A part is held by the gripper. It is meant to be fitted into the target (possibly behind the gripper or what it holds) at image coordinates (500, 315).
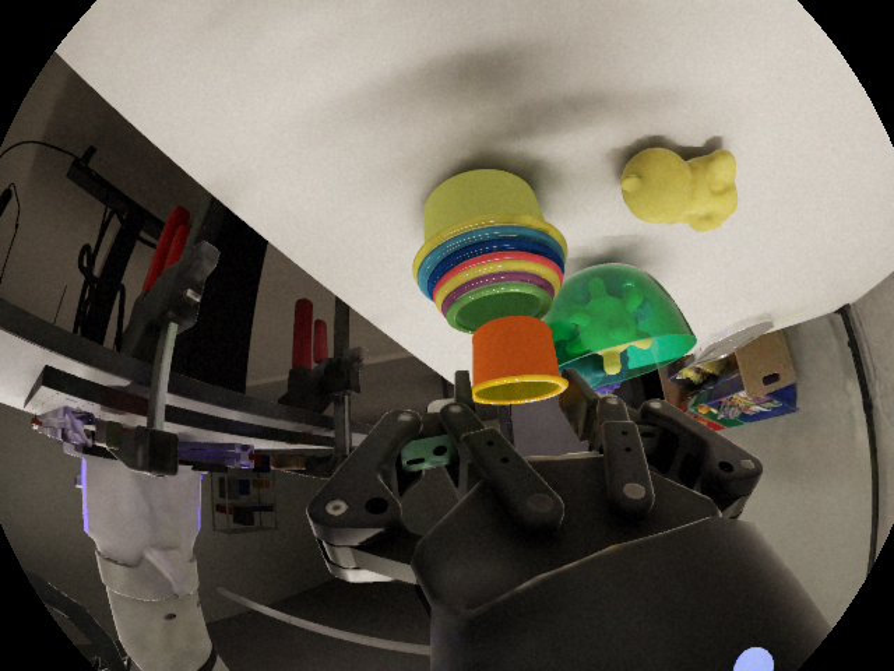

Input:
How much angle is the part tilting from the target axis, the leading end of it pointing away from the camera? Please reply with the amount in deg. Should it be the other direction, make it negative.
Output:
3
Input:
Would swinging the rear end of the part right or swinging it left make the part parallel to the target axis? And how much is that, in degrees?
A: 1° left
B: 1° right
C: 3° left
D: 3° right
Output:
D
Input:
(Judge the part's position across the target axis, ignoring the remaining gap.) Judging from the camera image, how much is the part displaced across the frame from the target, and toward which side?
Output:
4.2 mm toward the right
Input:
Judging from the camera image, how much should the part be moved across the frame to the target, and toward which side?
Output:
4.2 mm toward the left
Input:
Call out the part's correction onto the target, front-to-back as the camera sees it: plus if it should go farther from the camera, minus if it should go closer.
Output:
-10.3 mm
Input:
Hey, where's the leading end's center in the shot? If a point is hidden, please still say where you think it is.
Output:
[511, 331]
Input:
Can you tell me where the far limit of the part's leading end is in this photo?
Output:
[513, 345]
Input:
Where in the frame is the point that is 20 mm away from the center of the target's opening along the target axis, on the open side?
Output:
[506, 352]
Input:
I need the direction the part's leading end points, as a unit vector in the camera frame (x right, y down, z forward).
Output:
[-0.02, -0.91, 0.40]
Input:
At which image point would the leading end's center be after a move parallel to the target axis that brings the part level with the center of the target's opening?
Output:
[509, 321]
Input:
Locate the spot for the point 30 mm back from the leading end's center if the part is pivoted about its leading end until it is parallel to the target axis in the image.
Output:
[520, 386]
